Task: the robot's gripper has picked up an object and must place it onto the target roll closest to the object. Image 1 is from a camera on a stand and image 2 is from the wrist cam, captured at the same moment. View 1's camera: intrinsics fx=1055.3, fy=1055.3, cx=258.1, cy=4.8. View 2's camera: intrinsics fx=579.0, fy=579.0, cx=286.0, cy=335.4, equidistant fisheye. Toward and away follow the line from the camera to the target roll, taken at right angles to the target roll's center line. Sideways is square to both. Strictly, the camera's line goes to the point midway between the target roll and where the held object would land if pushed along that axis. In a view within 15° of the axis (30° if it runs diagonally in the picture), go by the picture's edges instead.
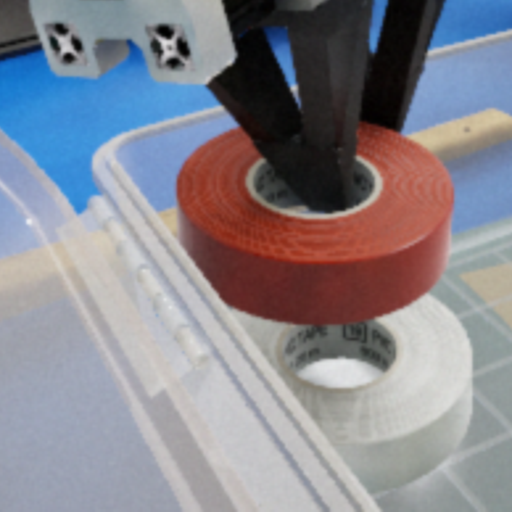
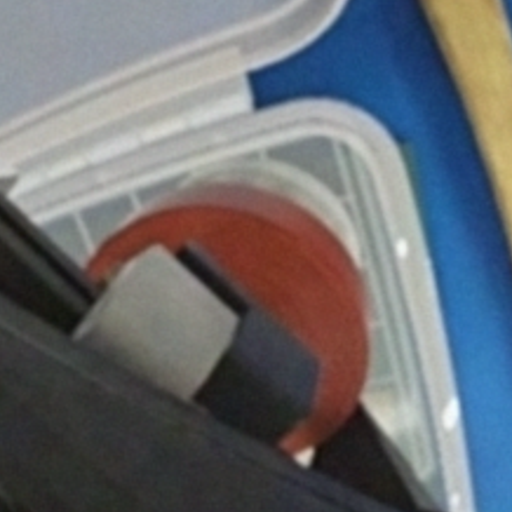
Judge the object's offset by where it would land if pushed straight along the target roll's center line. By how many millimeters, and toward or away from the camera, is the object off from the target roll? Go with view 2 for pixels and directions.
6.0 mm toward the camera.

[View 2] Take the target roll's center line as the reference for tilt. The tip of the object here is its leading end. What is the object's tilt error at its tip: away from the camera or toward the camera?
The tip is off by 3° toward the camera.

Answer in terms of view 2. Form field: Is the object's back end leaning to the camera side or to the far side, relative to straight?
The back end leans 3° to the far side.

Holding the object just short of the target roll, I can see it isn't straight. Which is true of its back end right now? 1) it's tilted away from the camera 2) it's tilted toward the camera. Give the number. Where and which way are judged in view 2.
1
